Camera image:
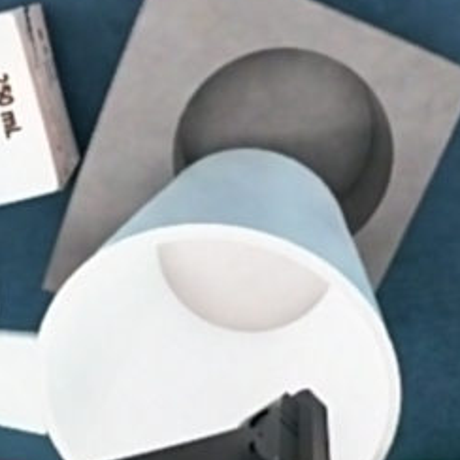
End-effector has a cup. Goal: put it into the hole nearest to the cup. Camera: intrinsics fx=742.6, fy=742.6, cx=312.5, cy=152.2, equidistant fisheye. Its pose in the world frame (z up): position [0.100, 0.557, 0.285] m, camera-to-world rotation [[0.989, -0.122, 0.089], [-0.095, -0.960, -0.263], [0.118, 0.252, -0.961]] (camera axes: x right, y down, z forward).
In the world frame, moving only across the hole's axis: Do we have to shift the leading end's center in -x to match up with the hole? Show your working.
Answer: Move right ≈ 17.0 mm, along [1.00, 0.06, 0.00]
Move away from the camera ≈ -26.3 mm, along [0.06, -1.00, 0.00]
x: 17.0 × 1.0 + -26.3 × 0.06 = 15.4 mm
Answer: No
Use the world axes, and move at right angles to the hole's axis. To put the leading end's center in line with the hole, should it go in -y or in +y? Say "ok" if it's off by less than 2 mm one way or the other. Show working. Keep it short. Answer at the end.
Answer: Move right ≈ 17.0 mm, along [1.00, 0.06, 0.00]
Move away from the camera ≈ -26.3 mm, along [0.06, -1.00, 0.00]
y: 17.0 × 0.06 + -26.3 × -1.0 = 27.3 mm
Answer: +y
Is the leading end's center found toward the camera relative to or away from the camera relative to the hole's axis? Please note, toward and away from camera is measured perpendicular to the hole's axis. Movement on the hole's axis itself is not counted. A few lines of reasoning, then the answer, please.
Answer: Leading end at (248, 245), hole at (284, 158)
Gap along the axis ≈ 4.6 mm
Pushed straight in, it lands at (248, 240)
Its miss has a component of 74.0 px away from the camera
Scale that way ≈ 2.82 px/mm
Offset = 74.0 / 2.82 = 26.2 mm
Answer: Away
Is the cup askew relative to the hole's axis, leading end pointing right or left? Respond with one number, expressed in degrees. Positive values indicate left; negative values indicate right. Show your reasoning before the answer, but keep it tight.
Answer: Leading end at (248, 245)
50 mm back along its center line: (234, 304)
If it were straight, that would be at (255, 312)
The difference has a component of 18.5 px left
At about 3.64 px/mm, that's 18.5 / 3.64 = 5.1 mm
Its back end leans asin(5.1 / 50) = 6° that way, so its leading end points right
Answer: -6
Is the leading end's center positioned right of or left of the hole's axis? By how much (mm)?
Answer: 17.0 mm left
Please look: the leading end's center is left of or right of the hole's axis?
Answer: Left
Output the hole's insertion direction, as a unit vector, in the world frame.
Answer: [0.00, 0.00, -1.00]
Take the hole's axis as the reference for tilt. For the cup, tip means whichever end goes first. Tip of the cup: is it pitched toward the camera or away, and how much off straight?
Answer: Away, 4°
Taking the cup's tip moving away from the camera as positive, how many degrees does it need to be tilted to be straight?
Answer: -4°
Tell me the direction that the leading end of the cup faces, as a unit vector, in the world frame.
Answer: [0.11, -0.06, -0.99]
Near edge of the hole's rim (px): (265, 48)
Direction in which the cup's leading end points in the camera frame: [-0.01, -0.21, 0.98]
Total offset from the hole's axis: 31.3 mm
